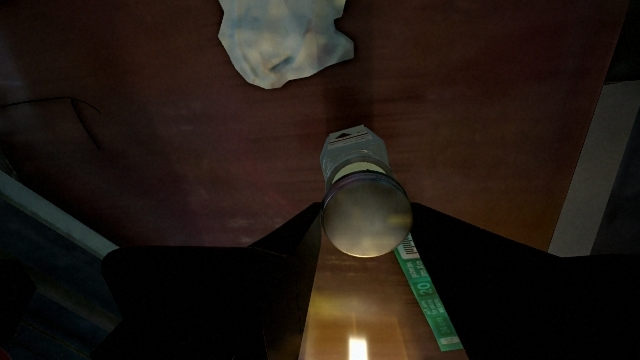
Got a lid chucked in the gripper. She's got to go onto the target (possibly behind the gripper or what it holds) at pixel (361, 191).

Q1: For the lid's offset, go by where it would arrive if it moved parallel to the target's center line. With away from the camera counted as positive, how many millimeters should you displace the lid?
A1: -7 mm
